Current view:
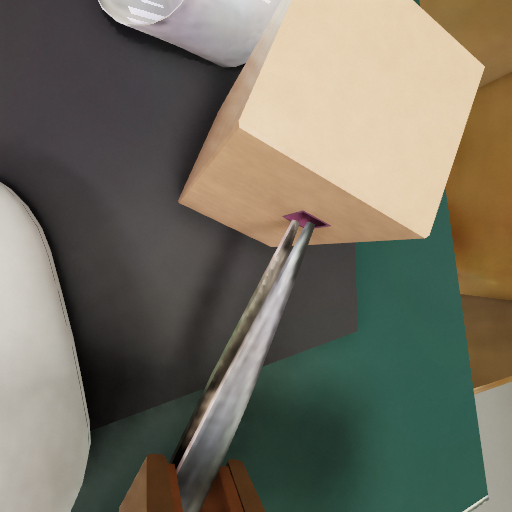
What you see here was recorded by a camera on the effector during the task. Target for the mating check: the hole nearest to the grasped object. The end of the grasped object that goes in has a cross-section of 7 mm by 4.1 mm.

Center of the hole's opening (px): (304, 220)
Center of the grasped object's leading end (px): (303, 221)
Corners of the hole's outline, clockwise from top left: (284, 217), (303, 212), (327, 225), (306, 228)
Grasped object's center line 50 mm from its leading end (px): (212, 424)
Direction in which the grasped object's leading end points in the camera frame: [0.41, -0.91, 0.02]
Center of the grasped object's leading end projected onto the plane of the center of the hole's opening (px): (304, 220)
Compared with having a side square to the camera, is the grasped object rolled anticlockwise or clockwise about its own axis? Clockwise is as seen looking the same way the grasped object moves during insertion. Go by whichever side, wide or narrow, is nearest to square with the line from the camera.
Clockwise
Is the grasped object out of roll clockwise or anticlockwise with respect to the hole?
Clockwise
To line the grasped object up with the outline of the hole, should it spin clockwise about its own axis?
No
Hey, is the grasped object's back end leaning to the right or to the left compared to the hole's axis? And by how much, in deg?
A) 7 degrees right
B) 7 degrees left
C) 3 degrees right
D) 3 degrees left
D
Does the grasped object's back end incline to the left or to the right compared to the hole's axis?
Left
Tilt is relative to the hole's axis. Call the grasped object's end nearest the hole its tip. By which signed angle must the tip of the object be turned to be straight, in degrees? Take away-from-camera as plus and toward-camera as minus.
+6°
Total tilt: 7 degrees
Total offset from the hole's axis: 1 mm
